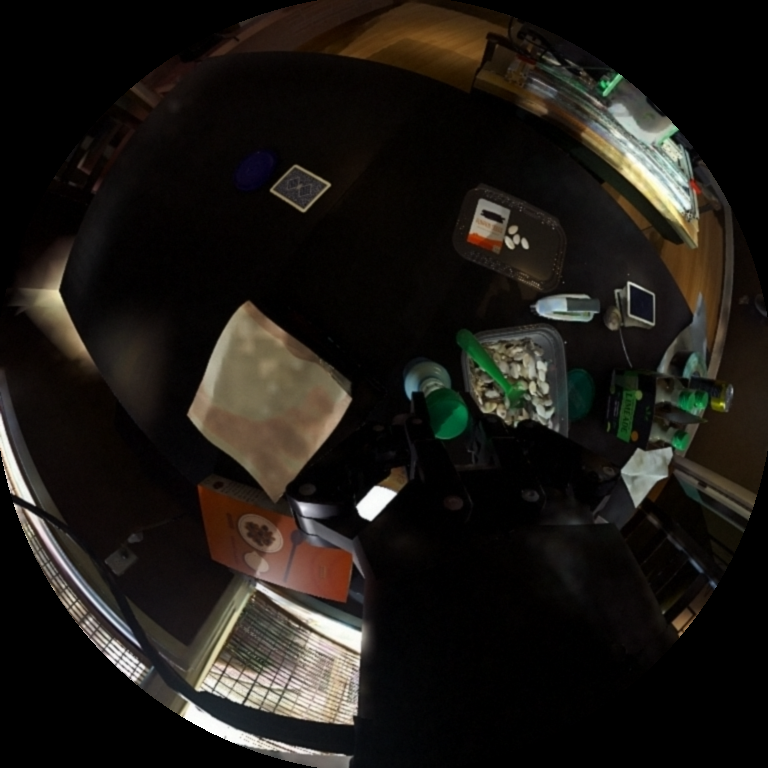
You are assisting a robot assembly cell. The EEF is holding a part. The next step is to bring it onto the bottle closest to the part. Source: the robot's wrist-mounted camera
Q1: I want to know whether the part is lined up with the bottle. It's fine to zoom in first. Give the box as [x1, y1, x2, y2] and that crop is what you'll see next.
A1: [390, 340, 490, 440]
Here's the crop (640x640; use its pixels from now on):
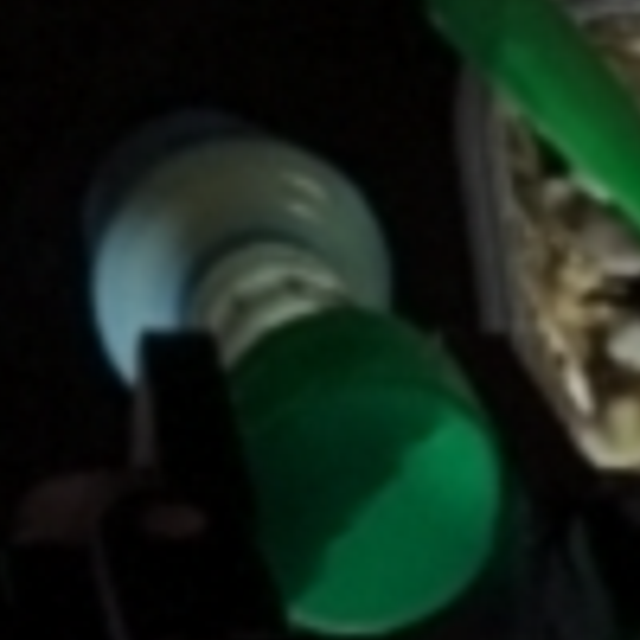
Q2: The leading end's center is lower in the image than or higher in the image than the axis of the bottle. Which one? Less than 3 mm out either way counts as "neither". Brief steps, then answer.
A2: Leading end at x=335, y=430, bottle at x=301, y=373
Gap along the axis ≈ 44.9 mm
Pushed straight on, it lands at x=277, y=343
Its miss has a component of 30.0 px toward the top of the picture
Scale that way ≈ 8.1 px/mm
Offset = 30.0 / 8.1 = 3.7 mm
So: higher
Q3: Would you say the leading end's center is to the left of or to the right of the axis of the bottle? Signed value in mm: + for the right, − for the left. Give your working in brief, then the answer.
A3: Leading end at x=335, y=430, bottle at x=301, y=373
Gap along the axis ≈ 44.9 mm
Pushed straight on, it lands at x=277, y=343
Its miss has a component of 25.0 px to the left
Scale that way ≈ 8.13 px/mm
Offset = 25.0 / 8.13 = 3.1 mm
So: -3.1
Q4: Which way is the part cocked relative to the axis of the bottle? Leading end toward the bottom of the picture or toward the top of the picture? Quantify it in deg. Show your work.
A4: Leading end at x=335, y=430
10 mm back along its center line: x=354, y=472
If it were straight, that would be at x=352, y=456
The difference has a component of 16.1 px toward the bottom of the picture
At about 10.75 px/mm, that's 16.1 / 10.75 = 1.5 mm
Its tail end leans asin(1.5 / 10) = 9° that way, so its leading end points toward the top of the picture
So: up, 9°
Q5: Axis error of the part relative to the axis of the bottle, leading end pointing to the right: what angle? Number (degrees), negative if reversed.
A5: -1
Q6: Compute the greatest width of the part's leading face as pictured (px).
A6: 261 px
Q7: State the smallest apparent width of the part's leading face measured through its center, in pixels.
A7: 236 px
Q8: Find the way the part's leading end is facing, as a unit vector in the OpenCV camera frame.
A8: [0.03, -0.30, 0.95]
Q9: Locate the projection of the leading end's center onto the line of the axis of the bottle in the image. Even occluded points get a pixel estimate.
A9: x=365, y=467
